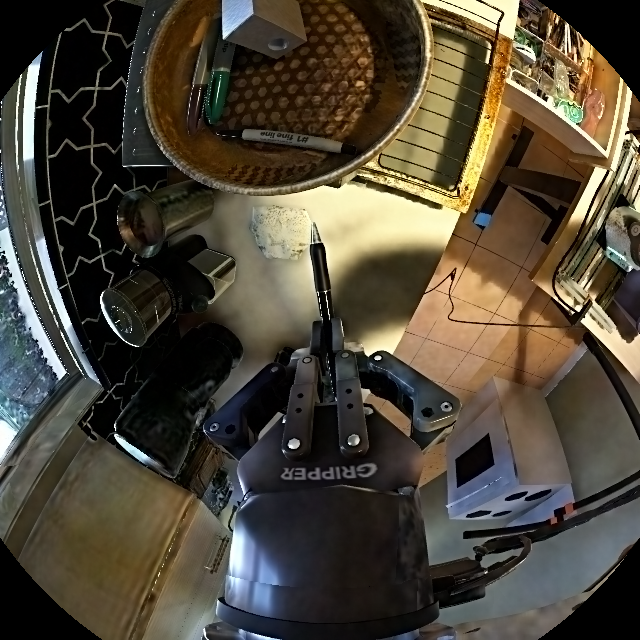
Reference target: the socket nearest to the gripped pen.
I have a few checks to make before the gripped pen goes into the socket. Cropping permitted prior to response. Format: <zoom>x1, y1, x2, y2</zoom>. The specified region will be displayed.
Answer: <zoom>130, 0, 520, 390</zoom>
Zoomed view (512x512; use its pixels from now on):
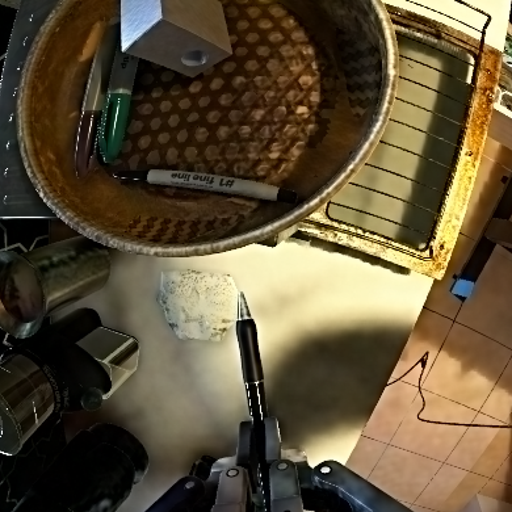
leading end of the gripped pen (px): (240, 292)
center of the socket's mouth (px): (195, 58)
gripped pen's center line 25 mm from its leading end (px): (247, 338)
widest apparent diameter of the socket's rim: 27 px
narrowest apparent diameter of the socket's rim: 15 px
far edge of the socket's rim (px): (196, 65)
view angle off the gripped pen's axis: 84°
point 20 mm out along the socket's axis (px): (198, 80)
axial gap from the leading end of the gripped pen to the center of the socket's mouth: 154 mm
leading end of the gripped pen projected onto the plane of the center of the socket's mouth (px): (203, 60)
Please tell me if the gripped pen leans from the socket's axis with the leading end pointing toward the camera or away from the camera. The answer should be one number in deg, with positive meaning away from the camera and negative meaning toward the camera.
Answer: +3
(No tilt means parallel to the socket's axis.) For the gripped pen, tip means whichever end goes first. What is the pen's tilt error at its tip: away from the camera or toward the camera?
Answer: The tip is off by 3° away from the camera.
